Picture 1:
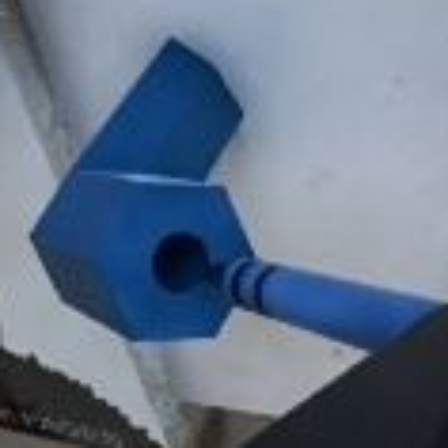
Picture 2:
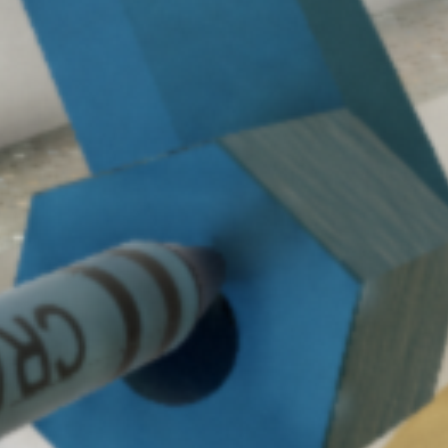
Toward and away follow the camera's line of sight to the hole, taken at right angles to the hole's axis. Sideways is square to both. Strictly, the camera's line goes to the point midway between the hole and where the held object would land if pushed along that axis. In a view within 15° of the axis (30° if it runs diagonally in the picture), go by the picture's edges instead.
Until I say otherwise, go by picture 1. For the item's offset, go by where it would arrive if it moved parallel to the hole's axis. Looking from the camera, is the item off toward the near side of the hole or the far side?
Far side
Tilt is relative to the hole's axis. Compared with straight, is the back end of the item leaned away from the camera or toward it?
Toward the camera
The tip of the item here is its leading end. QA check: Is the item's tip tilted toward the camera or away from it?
The tip is tilted 3° away from the camera.
